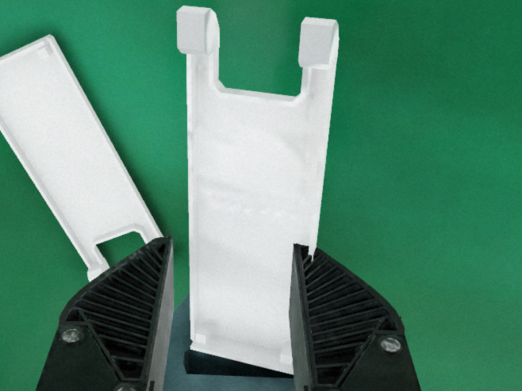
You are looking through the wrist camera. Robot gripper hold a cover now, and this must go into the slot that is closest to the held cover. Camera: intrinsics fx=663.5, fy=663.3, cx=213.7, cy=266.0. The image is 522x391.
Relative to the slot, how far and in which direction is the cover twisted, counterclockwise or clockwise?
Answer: It's twisted 17° clockwise.
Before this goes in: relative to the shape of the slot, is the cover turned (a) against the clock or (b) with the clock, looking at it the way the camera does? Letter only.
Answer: b
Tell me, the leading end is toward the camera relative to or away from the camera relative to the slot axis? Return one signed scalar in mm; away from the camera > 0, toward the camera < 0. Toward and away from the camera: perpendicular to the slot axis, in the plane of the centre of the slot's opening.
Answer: 1.7
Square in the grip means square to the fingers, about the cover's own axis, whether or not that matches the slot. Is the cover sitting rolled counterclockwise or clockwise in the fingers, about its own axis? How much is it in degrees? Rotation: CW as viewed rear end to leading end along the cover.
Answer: 18° clockwise
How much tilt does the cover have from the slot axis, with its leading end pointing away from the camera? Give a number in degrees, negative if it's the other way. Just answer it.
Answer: 0
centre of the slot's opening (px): (244, 363)
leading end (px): (244, 352)
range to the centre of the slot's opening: 22.0 cm
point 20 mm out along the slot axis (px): (246, 315)
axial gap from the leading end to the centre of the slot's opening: 3.3 mm
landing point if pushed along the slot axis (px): (244, 360)
